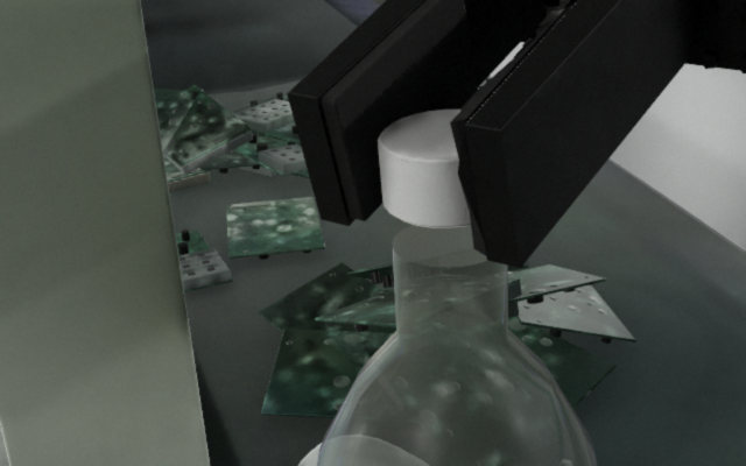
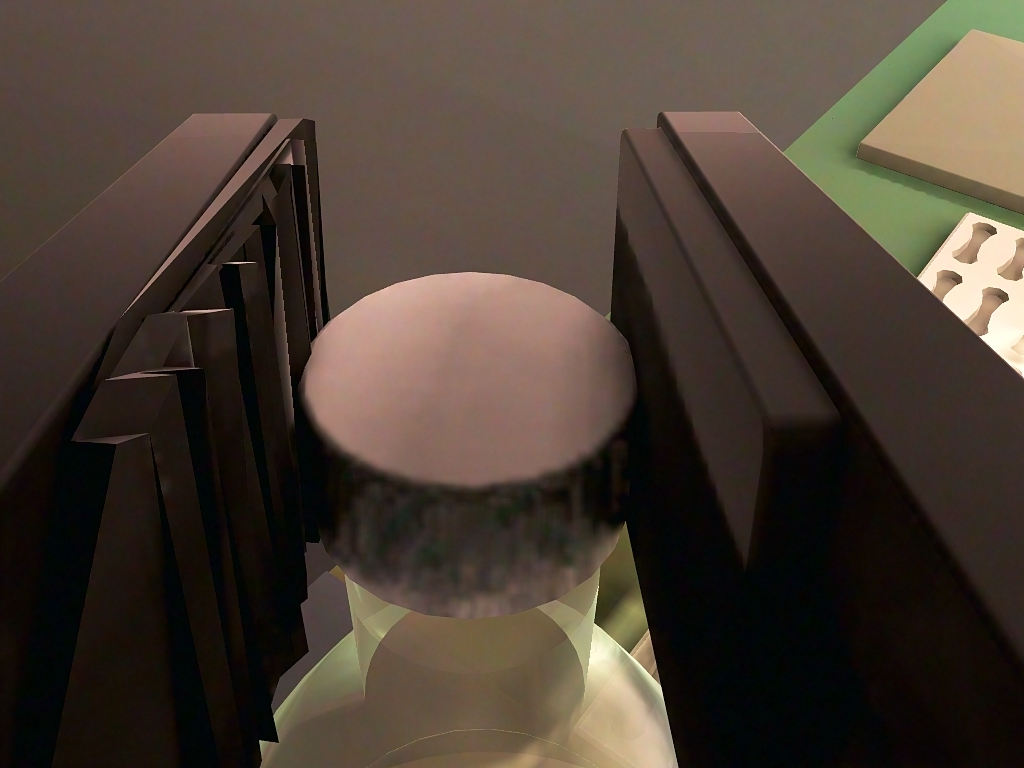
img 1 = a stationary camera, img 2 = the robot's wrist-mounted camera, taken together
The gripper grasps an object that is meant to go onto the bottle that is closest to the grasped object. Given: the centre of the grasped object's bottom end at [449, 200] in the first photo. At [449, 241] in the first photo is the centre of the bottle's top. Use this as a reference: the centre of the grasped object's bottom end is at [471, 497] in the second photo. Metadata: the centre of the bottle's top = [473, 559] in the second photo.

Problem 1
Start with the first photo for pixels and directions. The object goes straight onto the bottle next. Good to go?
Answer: Yes. It's lined up and straight, so push it straight on.
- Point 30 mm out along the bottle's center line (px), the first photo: [445, 91]
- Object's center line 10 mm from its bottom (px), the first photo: [446, 151]
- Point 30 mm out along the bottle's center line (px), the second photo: [468, 282]
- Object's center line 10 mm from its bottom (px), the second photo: [470, 405]
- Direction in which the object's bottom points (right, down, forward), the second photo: [-0.02, 0.76, 0.65]
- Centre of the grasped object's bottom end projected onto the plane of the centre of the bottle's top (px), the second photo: [472, 561]
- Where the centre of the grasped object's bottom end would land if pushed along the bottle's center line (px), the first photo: [450, 241]
